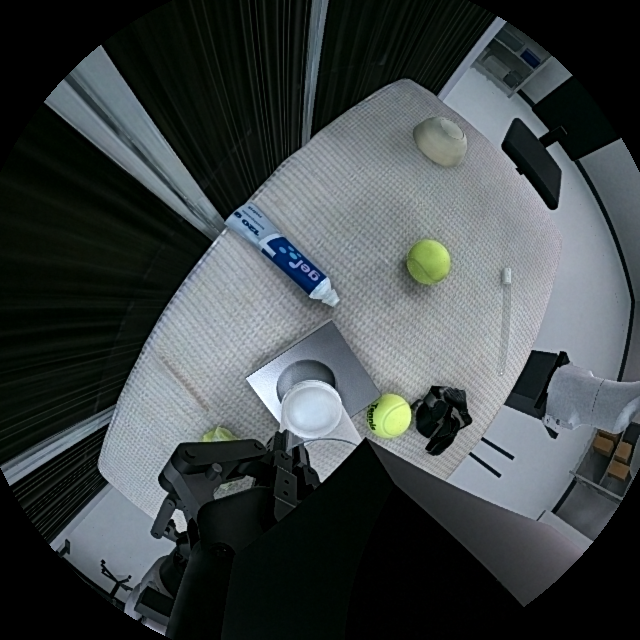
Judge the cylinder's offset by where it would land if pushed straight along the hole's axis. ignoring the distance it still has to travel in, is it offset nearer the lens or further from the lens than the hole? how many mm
further from the lens, 23.1 mm
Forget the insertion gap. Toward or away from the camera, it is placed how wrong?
Too far away from the camera
